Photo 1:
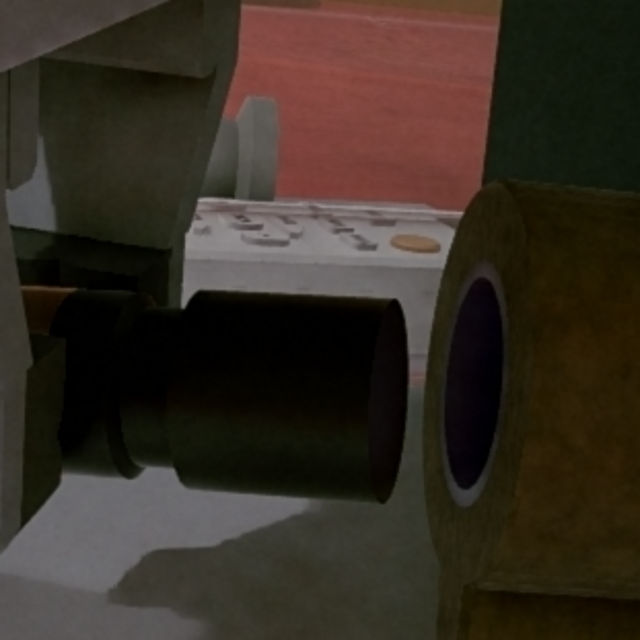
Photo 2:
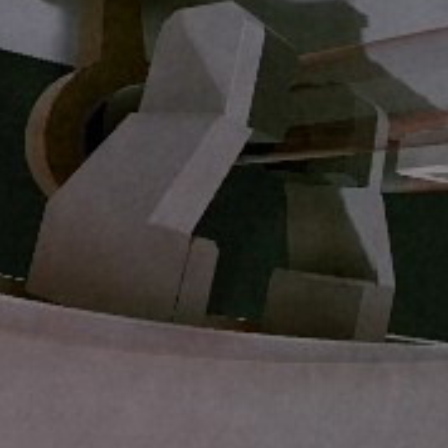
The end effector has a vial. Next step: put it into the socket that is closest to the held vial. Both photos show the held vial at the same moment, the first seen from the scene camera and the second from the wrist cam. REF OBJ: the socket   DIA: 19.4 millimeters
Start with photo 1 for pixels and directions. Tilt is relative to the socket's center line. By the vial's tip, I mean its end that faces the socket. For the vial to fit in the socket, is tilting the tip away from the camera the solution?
Yes

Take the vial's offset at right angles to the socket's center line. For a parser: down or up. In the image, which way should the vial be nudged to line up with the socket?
up

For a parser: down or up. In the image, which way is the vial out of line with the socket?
down

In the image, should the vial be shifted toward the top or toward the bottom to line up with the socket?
Toward the top
